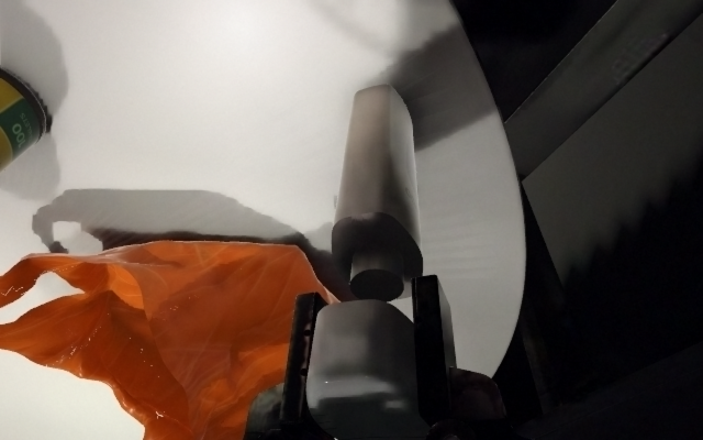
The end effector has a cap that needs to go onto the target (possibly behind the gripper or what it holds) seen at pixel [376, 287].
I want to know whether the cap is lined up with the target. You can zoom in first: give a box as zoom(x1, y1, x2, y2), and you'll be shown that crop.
zoom(270, 160, 550, 440)
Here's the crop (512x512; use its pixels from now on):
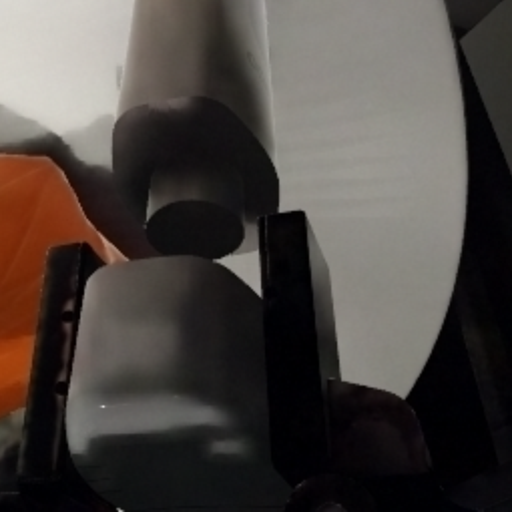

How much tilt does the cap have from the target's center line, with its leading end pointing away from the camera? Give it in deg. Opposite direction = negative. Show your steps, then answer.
If it were straight, the cap would be seen about 59° from end-on
It's seen about 60° from end-on
Its tail end leans 60 - 59 = 1° away from the camera, so its leading end points towards the camera
=> -1

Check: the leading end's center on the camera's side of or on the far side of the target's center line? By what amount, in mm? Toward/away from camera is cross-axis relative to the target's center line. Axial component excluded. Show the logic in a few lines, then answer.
Leading end at (189, 342), target at (194, 233)
Gap along the axis ≈ 23.3 mm
Pushed straight on, it lands at (195, 228)
Its miss has a component of 5.5 px towards the camera
Scale that way ≈ 3.52 px/mm
Offset = 5.5 / 3.52 = 1.6 mm
=> Camera's side, 1.6 mm

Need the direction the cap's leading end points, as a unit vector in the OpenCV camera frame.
[0.09, -0.68, 0.73]

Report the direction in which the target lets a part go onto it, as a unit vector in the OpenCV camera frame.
[0.08, -0.67, 0.74]

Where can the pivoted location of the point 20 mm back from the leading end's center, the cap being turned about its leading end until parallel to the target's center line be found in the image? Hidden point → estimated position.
(183, 469)
